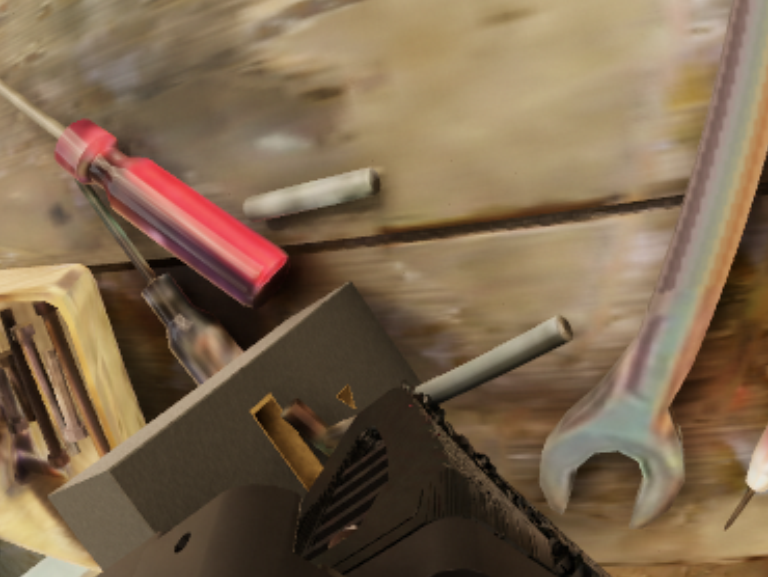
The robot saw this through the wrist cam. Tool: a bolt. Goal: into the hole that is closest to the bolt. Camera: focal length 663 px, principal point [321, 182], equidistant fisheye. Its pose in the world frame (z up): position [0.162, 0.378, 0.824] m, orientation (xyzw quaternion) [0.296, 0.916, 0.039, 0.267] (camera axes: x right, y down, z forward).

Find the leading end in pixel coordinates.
[319, 442]
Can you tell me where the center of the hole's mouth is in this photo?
[295, 451]
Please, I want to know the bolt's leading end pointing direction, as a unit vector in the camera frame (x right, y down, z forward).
[-0.59, 0.52, 0.61]
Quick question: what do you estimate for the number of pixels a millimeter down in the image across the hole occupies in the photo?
3.7
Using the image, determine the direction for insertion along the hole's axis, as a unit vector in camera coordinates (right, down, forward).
[-0.68, 0.52, 0.51]
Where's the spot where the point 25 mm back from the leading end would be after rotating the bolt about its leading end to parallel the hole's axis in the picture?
[388, 413]
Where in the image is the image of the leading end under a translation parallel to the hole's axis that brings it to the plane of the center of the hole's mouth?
[313, 445]
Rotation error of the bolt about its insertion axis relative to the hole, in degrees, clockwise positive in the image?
-15
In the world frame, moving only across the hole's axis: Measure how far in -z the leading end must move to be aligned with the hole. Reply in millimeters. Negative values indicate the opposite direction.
-7
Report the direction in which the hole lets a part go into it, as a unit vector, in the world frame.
[1.00, 0.00, 0.00]
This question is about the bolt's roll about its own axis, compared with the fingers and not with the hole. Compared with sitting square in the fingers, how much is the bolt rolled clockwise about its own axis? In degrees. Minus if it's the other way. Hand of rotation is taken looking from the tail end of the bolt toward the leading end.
4
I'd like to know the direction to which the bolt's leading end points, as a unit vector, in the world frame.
[0.99, 0.04, -0.12]
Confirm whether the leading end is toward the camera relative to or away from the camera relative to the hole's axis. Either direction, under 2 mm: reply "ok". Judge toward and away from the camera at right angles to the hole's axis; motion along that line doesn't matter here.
away
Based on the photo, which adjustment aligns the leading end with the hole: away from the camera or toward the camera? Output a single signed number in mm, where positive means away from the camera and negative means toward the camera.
-7
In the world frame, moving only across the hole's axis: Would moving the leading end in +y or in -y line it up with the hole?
-y
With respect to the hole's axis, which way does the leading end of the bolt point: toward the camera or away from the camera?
away
